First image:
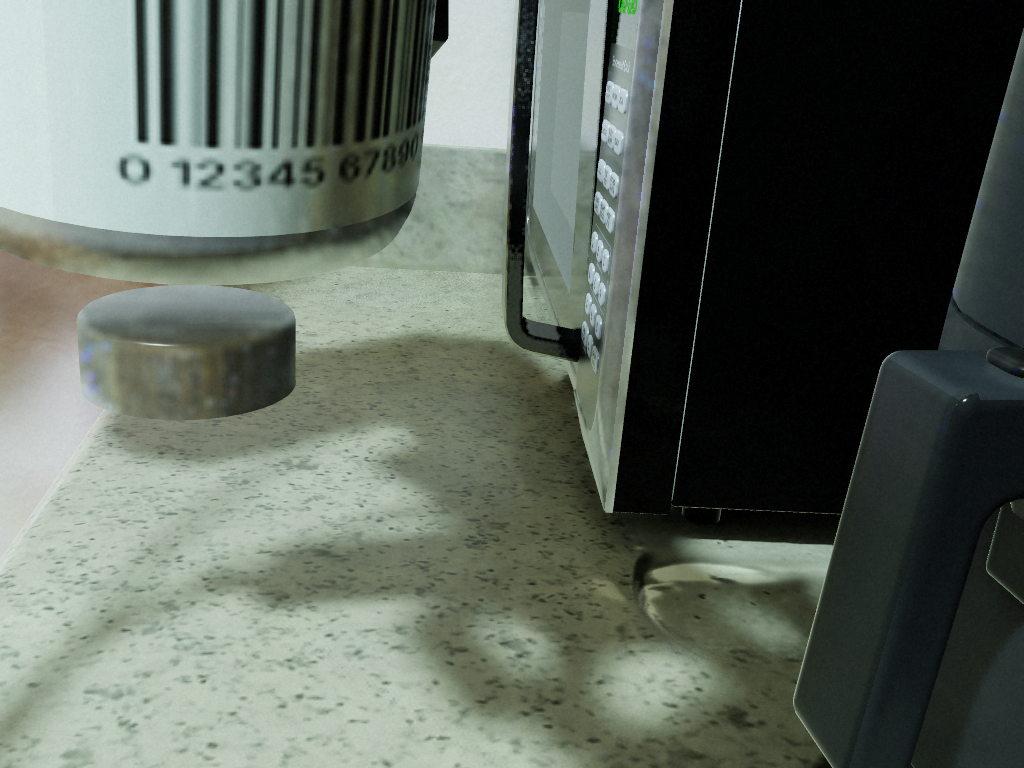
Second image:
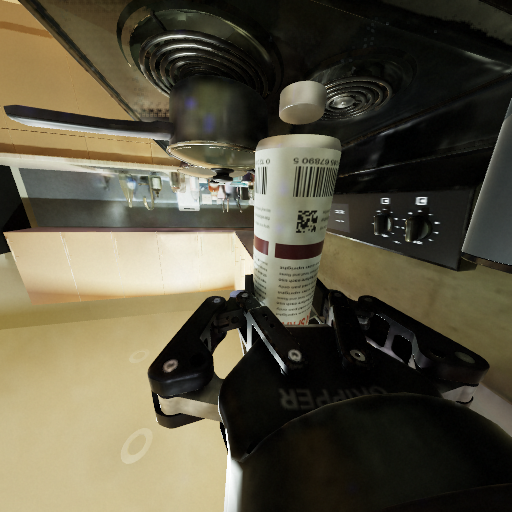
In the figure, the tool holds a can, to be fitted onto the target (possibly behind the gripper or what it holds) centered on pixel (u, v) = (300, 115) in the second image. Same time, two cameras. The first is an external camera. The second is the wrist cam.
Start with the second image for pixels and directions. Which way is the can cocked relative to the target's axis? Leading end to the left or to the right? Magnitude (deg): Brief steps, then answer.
Leading end at (297, 142)
50 mm back along its center line: (289, 221)
If it were straight, that would be at (290, 223)
The difference has a component of 0.7 px to the left
At about 1.39 px/mm, that's 0.7 / 1.39 = 0.5 mm
Its tail end leans asin(0.5 / 50) = 1° that way, so its leading end points to the right
=> Right, 1°
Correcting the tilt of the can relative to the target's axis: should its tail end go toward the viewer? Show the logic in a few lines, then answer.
If it were straight, the can would be seen about 74° from end-on
It's seen about 81° from end-on
Its tail end leans 81 - 74 = 7° away from the viewer, so its leading end points toward the viewer
=> Yes
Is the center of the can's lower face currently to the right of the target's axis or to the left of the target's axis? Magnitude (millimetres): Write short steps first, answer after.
Leading end at (297, 142), target at (300, 115)
Gap along the axis ≈ 13.2 mm
Pushed straight on, it lands at (299, 117)
Its miss has a component of 0.7 px to the left
Scale that way ≈ 1.71 px/mm
Offset = 0.7 / 1.71 = 0.4 mm
=> Left, 0.4 mm
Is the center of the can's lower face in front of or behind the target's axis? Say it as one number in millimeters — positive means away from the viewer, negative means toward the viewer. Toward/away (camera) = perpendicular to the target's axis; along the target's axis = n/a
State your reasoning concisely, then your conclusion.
The second image: leading end at (297, 142), target at (300, 115)
The first image: leading end at (188, 208), target at (188, 309)
Let g be the gap along the axis, d the offset away from the second image's camera, and s the offset to the right in the second image
s ≈ -0.4 mm
In the second image it looks 13.3 mm out along the axis: 0.93 g + 0.37 d = 13.3
In the first image it looks 11.9 mm out along the axis: 0.96 g - 0.28 d + 0.07 s = 11.9
Solving: g = 13.2 mm, d = 2.7 mm
=> 2.7
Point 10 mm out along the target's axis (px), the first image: (187, 230)
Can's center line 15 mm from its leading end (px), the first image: (189, 78)
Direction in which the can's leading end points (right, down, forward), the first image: [-0.13, 0.89, 0.44]
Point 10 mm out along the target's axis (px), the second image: (298, 135)
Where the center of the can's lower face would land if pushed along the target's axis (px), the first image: (191, 316)
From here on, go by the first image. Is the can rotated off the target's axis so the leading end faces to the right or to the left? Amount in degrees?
Left, 1°
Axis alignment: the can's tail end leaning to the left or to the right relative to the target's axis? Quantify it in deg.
Right, 1°
